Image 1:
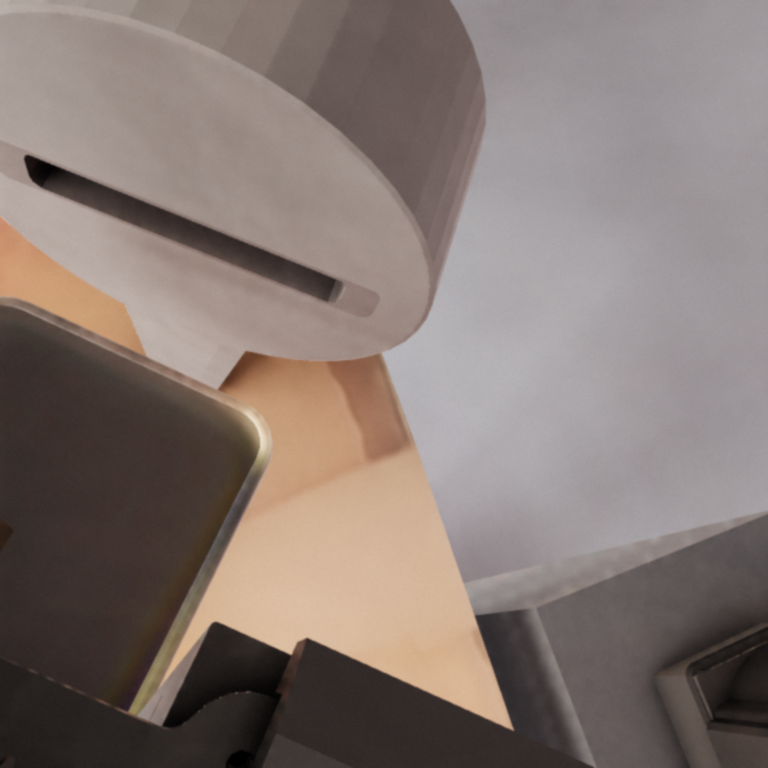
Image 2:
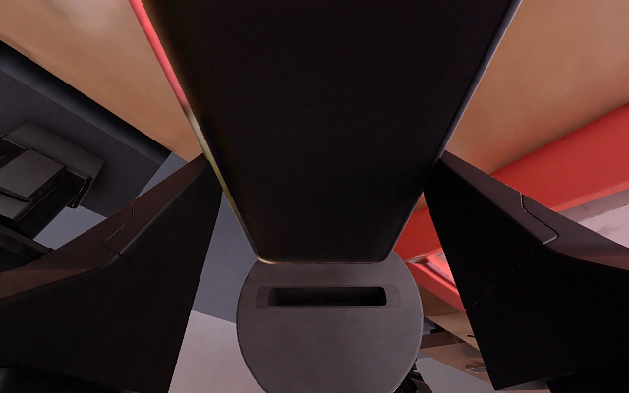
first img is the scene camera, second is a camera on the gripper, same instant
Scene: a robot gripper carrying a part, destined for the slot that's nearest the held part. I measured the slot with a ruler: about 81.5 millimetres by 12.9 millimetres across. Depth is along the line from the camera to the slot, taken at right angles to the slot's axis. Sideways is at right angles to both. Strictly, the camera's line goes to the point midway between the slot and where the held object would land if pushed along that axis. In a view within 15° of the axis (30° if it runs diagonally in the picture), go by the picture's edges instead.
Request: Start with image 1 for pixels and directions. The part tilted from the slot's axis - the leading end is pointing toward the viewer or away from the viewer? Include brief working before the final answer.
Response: If it were straight, the part would be seen about 72° from end-on
It's seen about 66° from end-on
Its tail end leans 72 - 66 = 6° toward the viewer, so its leading end points away from the viewer
So: away

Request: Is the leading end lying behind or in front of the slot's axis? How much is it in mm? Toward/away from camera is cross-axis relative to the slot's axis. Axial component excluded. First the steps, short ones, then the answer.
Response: Image 1: leading end at (138, 359), slot at (188, 233)
Image 2: leading end at (322, 257), slot at (325, 296)
Let g be the gap along the axis, d the offset away from image 1's camera, and s the offset to the right in image 1
s ≈ 2.3 mm
In image 1 it looks 33.0 mm out along the axis: 0.88 g + 0.47 d = 33.0
In image 2 it looks 22.6 mm out along the axis: 0.39 g + 0.85 d + 0.35 s = 22.6
Solving: g = 31.5 mm, d = 11.2 mm
So: 11.2 mm behind

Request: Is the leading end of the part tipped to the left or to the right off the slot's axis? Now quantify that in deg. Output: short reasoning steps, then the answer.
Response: Leading end at (138, 359)
50 mm back along its center line: (19, 542)
If it were straight, that would be at (43, 555)
The difference has a component of 28.0 px to the left
At about 4.93 px/mm, that's 28.0 / 4.93 = 5.7 mm
Its tail end leans asin(5.7 / 50) = 7° that way, so its leading end points to the right
So: 7° right

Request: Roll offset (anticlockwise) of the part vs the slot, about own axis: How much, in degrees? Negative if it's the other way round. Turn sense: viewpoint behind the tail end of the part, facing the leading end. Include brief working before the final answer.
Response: Across its leading end, its midline runs from (11, 300) to (262, 417)
Matched to the slot, that would run from (10, 298) to (262, 418)
So it's rolled about 1° anticlockwise
So: 1

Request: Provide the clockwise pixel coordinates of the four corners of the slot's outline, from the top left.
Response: (22, 152), (347, 283), (336, 305), (31, 183)

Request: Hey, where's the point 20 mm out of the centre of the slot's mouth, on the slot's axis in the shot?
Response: (156, 300)

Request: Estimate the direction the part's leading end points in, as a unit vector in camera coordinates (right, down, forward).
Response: [0.34, -0.79, 0.51]

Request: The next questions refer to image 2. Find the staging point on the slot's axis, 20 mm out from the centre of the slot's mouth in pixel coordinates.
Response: (323, 283)

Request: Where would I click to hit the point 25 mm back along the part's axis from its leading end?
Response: (322, 238)

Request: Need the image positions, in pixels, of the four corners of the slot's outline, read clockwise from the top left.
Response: (270, 287), (384, 286), (387, 305), (267, 305)

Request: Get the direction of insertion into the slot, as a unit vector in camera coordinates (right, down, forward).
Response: [0.11, 0.70, 0.71]

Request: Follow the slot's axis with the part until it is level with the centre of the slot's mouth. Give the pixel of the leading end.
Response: (325, 280)

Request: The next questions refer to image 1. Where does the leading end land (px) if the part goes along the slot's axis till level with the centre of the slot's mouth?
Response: (188, 256)

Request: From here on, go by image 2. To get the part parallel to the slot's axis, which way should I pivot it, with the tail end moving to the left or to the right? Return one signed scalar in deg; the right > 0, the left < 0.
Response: -4

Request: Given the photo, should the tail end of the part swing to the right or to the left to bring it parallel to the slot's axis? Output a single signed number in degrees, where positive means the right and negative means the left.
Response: -4

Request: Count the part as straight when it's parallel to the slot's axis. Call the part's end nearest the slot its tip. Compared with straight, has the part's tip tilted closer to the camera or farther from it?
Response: Farther from the camera.
